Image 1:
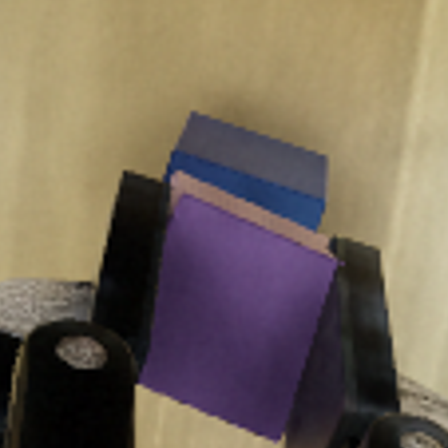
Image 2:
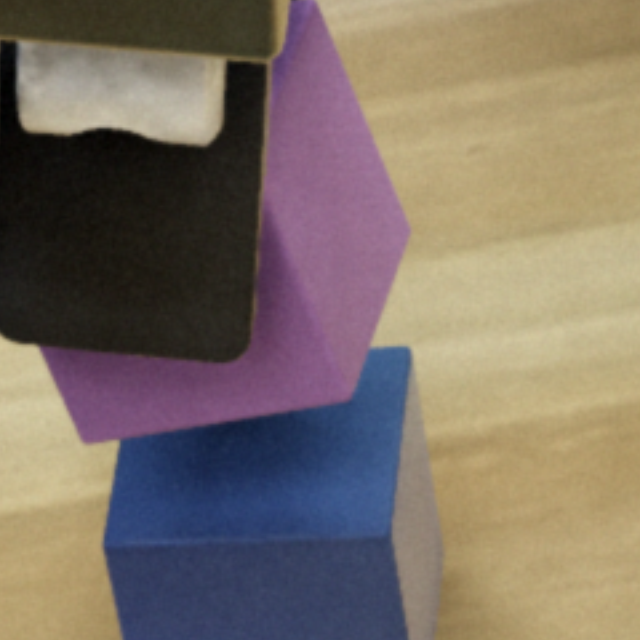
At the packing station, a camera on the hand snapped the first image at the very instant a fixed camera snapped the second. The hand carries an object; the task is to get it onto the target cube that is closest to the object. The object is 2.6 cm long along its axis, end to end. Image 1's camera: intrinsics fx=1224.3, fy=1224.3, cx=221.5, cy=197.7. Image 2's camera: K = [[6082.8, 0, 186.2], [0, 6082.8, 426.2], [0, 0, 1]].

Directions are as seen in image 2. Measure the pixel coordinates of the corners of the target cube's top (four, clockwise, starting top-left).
(131, 354), (414, 341), (391, 533), (98, 545)

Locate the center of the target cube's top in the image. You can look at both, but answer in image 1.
(225, 248)

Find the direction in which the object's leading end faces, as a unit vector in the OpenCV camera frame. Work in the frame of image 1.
[-0.07, -0.13, 0.99]

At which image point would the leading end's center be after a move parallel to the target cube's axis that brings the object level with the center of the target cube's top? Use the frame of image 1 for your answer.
(224, 253)

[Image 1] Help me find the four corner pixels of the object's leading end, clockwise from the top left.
(175, 169), (330, 238), (259, 389), (104, 324)

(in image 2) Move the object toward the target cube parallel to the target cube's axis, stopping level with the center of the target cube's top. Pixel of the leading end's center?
(268, 439)

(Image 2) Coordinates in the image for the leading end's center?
(249, 339)

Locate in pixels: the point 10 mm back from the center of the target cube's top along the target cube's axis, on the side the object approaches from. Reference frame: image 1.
(219, 271)

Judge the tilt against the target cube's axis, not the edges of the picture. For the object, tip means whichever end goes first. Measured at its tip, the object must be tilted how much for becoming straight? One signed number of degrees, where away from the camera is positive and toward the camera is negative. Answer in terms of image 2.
+8°

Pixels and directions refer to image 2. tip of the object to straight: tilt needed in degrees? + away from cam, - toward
+8°

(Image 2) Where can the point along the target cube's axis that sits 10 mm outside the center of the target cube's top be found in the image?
(242, 355)

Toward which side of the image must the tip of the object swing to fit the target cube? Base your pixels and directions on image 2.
Left

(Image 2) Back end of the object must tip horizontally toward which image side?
Right

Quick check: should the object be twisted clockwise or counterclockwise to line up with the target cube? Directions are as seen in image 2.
counterclockwise

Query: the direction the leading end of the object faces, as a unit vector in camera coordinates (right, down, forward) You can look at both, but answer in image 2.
[0.35, 0.79, 0.51]

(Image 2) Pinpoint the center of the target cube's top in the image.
(258, 442)

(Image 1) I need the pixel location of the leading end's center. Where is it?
(217, 281)
